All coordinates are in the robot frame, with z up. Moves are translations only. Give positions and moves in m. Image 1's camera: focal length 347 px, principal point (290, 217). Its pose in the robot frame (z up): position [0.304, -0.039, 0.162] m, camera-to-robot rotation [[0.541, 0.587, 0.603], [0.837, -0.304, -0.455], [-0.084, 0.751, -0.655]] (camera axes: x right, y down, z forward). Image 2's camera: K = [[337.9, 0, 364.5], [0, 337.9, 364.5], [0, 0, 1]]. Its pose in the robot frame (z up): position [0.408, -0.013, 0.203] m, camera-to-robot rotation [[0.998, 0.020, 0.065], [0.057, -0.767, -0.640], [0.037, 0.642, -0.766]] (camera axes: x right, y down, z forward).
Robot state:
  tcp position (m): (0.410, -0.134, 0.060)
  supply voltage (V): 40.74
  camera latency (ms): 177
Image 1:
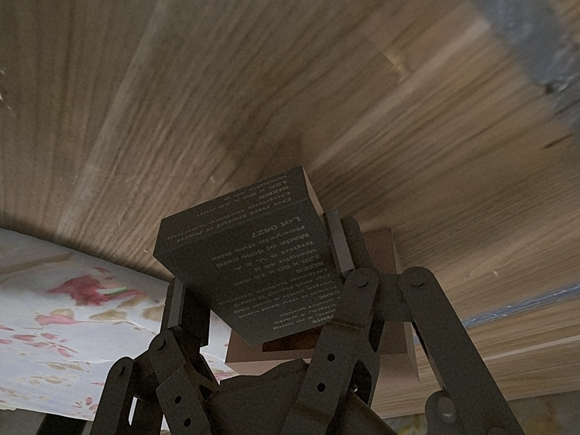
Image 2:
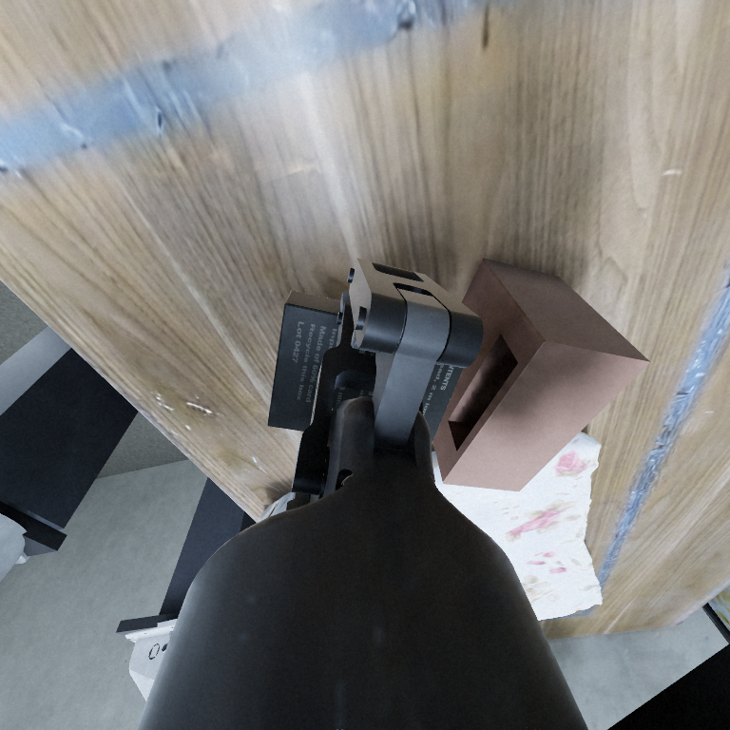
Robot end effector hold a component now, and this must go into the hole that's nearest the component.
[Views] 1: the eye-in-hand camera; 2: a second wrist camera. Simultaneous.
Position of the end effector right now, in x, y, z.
(0.410, -0.134, 0.060)
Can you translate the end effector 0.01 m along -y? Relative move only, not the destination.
(0.000, -0.010, 0.000)
